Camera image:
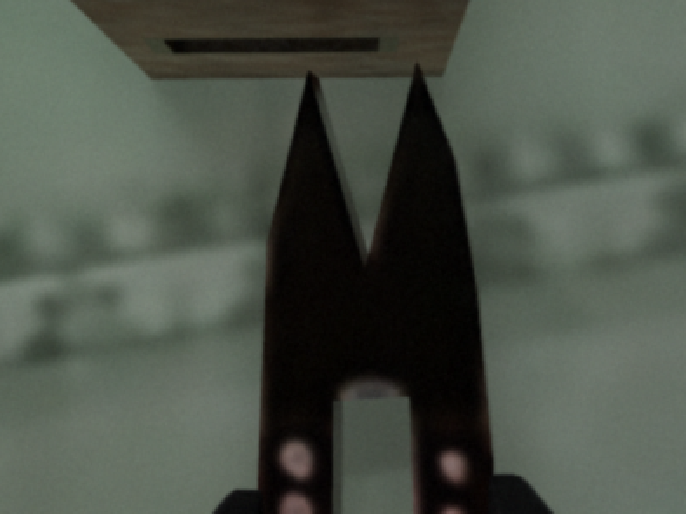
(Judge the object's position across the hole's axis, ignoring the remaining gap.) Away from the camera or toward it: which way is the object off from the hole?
toward

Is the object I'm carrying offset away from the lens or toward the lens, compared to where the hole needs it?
It's offset toward the lens.

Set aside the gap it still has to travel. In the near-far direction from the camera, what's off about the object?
It's too near the camera.

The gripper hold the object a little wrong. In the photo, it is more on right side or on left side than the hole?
Right side

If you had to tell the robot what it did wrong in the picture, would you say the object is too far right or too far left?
I'd say it's too far right.

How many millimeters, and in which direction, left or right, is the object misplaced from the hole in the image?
10 mm, right
